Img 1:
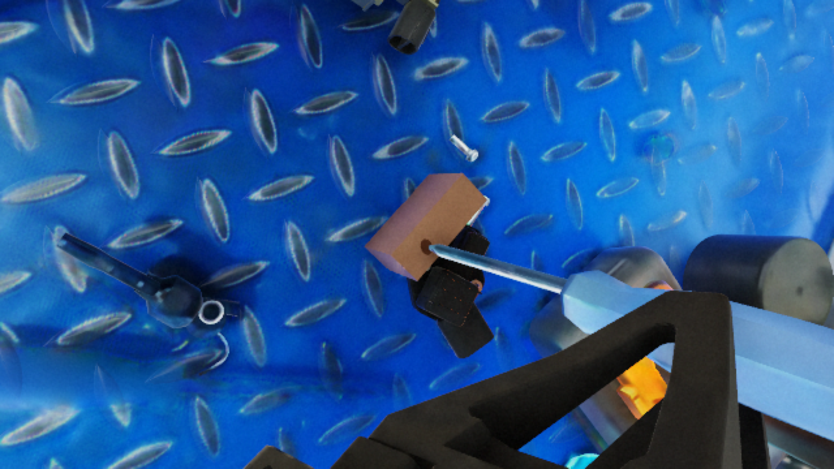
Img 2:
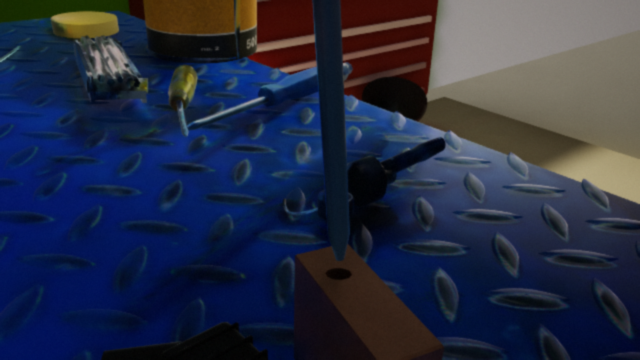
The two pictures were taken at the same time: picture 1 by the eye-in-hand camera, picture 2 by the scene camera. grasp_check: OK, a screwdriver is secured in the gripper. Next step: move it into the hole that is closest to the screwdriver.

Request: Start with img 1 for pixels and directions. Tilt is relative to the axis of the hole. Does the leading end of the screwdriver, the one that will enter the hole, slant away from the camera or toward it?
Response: toward
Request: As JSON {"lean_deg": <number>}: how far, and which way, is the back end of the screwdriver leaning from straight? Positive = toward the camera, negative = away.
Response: {"lean_deg": -7}
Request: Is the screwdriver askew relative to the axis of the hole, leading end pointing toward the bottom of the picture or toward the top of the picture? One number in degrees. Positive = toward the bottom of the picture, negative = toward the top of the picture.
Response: -3
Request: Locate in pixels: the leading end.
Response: [430, 247]
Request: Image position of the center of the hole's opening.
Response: [426, 246]
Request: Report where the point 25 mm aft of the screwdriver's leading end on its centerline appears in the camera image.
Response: [460, 257]
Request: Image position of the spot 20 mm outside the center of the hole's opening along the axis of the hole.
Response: [444, 251]
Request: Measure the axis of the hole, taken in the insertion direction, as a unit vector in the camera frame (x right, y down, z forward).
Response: [-0.36, -0.08, 0.93]
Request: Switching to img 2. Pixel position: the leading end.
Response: [340, 259]
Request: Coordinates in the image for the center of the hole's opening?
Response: [338, 273]
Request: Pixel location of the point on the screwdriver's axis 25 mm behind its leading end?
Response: [334, 182]
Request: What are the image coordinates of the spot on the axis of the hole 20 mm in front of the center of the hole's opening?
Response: [341, 212]
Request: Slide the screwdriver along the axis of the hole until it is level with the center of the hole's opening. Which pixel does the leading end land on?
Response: [339, 273]
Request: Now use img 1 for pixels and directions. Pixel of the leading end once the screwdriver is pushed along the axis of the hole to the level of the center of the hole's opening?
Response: [426, 246]
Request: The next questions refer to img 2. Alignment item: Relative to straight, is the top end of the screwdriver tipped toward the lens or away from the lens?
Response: The top end is tipped 4° toward the lens.
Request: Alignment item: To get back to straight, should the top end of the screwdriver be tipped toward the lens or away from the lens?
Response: The top end should be tipped 4° away from the lens.
